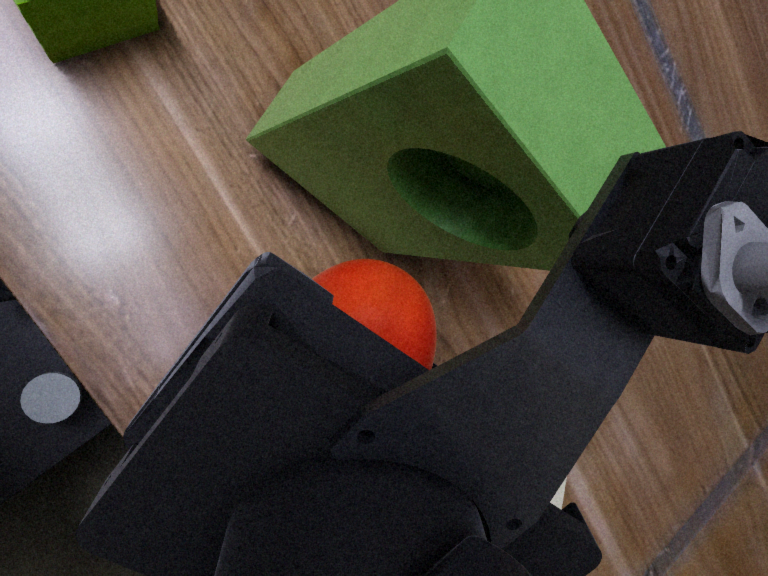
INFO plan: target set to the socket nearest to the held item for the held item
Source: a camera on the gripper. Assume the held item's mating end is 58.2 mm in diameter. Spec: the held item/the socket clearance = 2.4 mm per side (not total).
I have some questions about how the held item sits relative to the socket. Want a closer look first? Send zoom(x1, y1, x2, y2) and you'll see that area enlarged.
zoom(260, 0, 620, 360)
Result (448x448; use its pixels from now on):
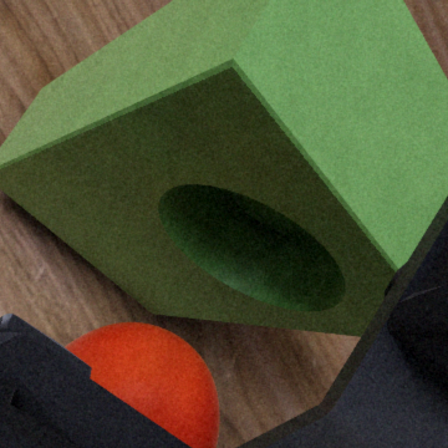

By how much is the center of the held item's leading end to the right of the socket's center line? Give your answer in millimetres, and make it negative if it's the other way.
-7.1

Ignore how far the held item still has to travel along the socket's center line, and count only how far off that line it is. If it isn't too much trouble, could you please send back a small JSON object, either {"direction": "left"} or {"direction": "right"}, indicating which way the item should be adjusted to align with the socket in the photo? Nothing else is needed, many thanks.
{"direction": "right"}

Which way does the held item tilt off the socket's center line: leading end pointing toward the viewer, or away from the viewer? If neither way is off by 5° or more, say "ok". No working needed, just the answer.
ok

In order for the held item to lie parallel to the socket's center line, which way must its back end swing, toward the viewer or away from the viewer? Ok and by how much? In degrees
toward, 1°

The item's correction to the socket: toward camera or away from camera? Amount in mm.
Toward camera, 10.9 mm.

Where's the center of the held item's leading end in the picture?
(173, 336)

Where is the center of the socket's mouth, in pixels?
(247, 253)

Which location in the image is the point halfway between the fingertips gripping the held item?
(115, 406)

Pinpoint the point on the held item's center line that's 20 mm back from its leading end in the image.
(141, 390)

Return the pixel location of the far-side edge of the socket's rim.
(227, 285)

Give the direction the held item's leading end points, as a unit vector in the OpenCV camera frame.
[0.49, -0.85, 0.18]

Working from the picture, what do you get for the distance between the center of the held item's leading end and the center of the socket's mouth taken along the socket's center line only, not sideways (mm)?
31.5 mm

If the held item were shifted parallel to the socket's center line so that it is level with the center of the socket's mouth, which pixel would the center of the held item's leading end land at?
(220, 255)

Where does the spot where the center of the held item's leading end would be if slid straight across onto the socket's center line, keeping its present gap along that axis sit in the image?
(197, 340)
